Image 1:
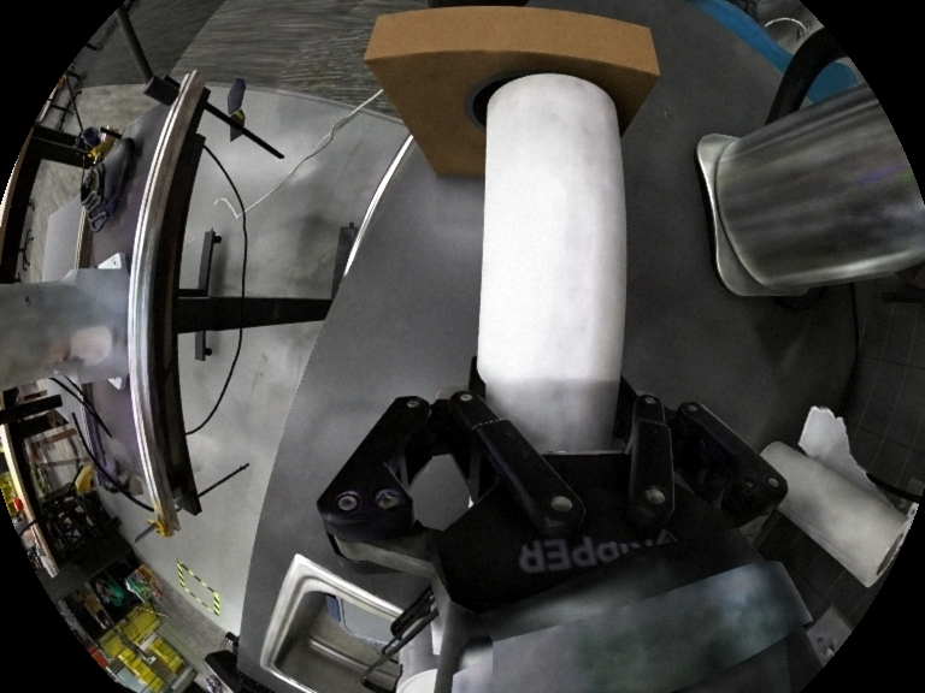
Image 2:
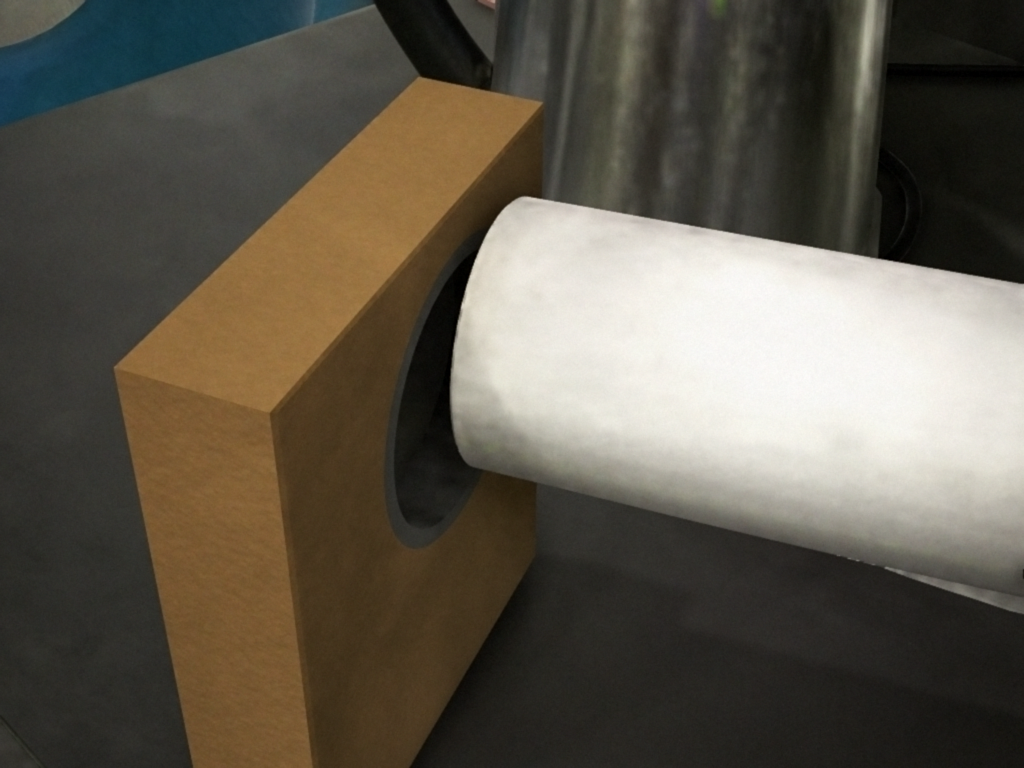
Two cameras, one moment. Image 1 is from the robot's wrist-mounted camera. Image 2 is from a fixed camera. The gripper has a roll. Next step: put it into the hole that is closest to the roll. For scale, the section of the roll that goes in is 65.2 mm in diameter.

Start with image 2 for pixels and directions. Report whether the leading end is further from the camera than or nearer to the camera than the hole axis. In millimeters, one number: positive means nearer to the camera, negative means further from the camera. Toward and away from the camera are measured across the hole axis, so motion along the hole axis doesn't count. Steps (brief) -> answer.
Image 2: leading end at (499, 332), hole at (459, 389)
Image 1: leading end at (551, 112), hole at (535, 114)
Let g be the gap along the axis, d the offset away from image 2's camera, and s the offset downward in image 2
s ≈ -15.6 mm
In image 2 it looks 5.8 mm out along the axis: 0.94 g + 0.34 d + 0.01 s = 5.8
In image 1 it looks 8.0 mm across the axis (right is positive): 0.74 d - 0.67 s = 8.0
Solving: g = 7.5 mm, d = -3.3 mm
Answer: 3.3
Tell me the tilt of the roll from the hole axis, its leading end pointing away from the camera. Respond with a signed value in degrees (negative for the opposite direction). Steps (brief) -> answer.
If it were straight, the roll would be seen about 71° from end-on
It's seen about 73° from end-on
Its back end leans 73 - 71 = 2° further from the camera, so its leading end points nearer to the camera
Answer: -2
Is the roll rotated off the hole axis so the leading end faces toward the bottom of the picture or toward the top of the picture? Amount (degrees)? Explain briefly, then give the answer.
Leading end at (499, 332)
50 mm back along its center line: (705, 373)
If it were straight, that would be at (701, 384)
The difference has a component of 11.9 px toward the top of the picture
At about 4.4 px/mm, that's 11.9 / 4.4 = 2.7 mm
Its back end leans asin(2.7 / 50) = 3° that way, so its leading end points toward the bottom of the picture
Answer: 3° down
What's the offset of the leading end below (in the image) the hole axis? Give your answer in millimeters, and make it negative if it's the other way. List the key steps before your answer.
Leading end at (499, 332), hole at (459, 389)
Gap along the axis ≈ 7.4 mm
Pushed straight in, it lands at (471, 325)
Its miss has a component of 65.0 px toward the top of the picture
Scale that way ≈ 4.17 px/mm
Offset = 65.0 / 4.17 = 15.6 mm
Answer: -15.6
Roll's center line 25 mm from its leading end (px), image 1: (553, 153)
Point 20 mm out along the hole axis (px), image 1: (534, 143)
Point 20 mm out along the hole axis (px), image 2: (535, 410)
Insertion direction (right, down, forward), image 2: [-0.92, -0.25, 0.31]
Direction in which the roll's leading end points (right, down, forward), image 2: [-0.94, -0.20, 0.28]
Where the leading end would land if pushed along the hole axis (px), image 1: (551, 101)
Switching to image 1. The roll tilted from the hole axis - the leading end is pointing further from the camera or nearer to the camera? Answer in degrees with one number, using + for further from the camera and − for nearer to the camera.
1
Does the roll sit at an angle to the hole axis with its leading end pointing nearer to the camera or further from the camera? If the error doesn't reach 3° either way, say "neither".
neither
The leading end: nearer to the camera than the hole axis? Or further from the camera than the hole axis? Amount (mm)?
13.6 mm nearer
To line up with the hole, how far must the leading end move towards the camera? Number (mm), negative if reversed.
-13.6
